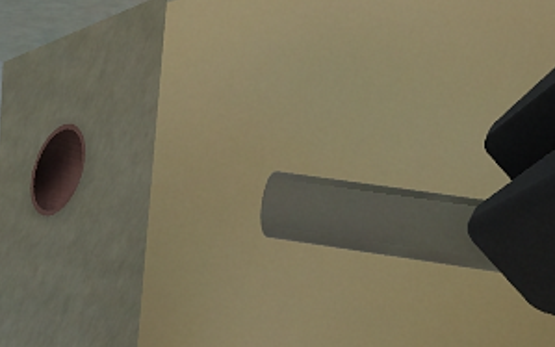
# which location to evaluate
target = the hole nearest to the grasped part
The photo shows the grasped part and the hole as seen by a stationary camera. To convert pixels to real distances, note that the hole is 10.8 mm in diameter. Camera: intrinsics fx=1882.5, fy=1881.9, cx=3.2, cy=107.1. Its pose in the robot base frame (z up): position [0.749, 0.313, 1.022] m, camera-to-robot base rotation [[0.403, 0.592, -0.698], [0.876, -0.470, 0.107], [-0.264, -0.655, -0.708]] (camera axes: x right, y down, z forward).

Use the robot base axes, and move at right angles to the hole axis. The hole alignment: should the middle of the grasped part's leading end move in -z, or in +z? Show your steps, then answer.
Move down in the image ≈ 4.1 mm, along [0.45, -0.72, -0.53]
Move away from the camera ≈ -0.1 mm, along [-0.28, 0.45, -0.85]
z: 4.1 × -0.53 + -0.1 × -0.85 = -2.1 mm
So: -z

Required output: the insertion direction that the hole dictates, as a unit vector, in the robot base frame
[-0.85, -0.53, 0.00]

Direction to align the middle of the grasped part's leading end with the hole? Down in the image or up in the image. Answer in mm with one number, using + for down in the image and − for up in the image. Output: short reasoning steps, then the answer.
Leading end at (269, 203), hole at (58, 170)
Gap along the axis ≈ 29.0 mm
Pushed straight in, it lands at (68, 139)
Its miss has a component of 32.1 px up in the image
Scale that way ≈ 7.84 px/mm
Offset = 32.1 / 7.84 = 4.1 mm
So: +4.1

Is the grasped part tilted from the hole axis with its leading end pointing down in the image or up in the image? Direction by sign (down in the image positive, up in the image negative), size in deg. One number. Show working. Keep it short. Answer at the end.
Leading end at (269, 203)
20 mm back along its center line: (437, 228)
If it were straight, that would be at (424, 253)
The difference has a component of 28.7 px up in the image
At about 8.74 px/mm, that's 28.7 / 8.74 = 3.3 mm
Its rear end leans asin(3.3 / 20) = 9° that way, so its leading end points down in the image
So: +9

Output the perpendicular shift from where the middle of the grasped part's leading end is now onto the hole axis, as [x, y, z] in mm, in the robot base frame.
[1.9, -3.0, -2.1]

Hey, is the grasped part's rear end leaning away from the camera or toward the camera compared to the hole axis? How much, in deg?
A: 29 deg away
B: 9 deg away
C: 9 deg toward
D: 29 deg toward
B

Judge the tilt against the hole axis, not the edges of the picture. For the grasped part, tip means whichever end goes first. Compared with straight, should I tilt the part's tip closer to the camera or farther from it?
Farther from the camera.

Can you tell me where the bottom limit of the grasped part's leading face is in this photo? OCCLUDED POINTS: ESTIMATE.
(264, 236)

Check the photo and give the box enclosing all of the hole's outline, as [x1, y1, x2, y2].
[33, 129, 82, 210]

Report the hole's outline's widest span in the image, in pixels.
85

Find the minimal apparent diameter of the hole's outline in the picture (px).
43

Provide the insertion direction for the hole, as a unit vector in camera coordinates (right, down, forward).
[-0.81, -0.25, 0.54]

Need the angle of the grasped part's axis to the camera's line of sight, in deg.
76

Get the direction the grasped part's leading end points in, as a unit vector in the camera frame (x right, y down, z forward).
[-0.91, -0.12, 0.39]

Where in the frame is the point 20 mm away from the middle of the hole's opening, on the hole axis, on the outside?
(193, 214)
